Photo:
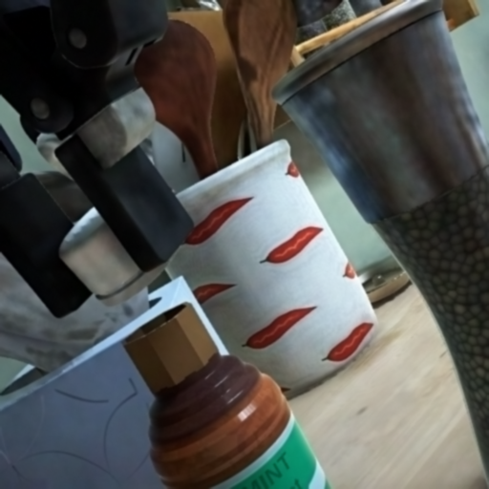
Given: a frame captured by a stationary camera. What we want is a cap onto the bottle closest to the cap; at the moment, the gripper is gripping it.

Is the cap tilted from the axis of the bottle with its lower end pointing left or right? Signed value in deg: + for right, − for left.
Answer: +13

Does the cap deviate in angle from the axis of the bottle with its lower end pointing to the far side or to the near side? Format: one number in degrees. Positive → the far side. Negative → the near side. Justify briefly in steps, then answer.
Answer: If it were straight, the cap would be seen about 87° from end-on
It's seen about 72° from end-on
Its rear end leans 87 - 72 = 15° to the near side, so its lower end points to the far side
Answer: +15

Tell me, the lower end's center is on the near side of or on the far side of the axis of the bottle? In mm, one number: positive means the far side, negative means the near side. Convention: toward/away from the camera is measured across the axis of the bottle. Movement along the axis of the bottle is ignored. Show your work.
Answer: Lower end at [143, 266], bottle at [155, 322]
Gap along the axis ≈ 16.8 mm
Pushed straight on, it lands at [173, 317]
Its miss has a component of 4.7 px to the near side
Scale that way ≈ 0.5 px/mm
Offset = 4.7 / 0.5 = 9.4 mm
Answer: -9.4
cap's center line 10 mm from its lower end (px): [118, 241]
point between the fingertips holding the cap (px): [128, 275]
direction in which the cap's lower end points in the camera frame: [0.61, 0.70, 0.39]
